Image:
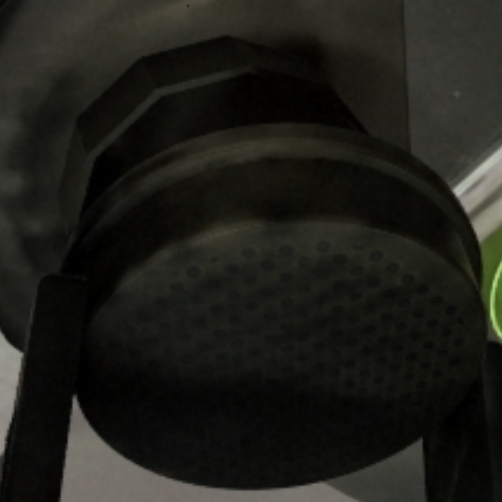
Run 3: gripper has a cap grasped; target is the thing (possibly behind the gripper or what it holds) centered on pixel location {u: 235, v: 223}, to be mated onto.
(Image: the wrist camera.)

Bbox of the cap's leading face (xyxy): [57, 119, 474, 427]
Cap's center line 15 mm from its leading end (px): (284, 365)
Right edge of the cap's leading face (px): (474, 233)
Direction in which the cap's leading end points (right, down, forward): [-0.16, -0.70, 0.70]
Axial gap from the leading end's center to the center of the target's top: 21.2 mm
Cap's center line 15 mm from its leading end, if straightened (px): (302, 356)
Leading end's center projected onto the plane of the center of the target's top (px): (240, 238)
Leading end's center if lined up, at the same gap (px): (269, 286)
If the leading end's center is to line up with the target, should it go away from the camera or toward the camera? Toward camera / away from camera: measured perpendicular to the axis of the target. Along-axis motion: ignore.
Toward
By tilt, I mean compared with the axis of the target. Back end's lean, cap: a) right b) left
b
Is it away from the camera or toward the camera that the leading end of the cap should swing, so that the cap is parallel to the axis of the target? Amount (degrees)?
Away, 1°
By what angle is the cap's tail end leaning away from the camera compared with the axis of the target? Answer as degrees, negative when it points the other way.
1
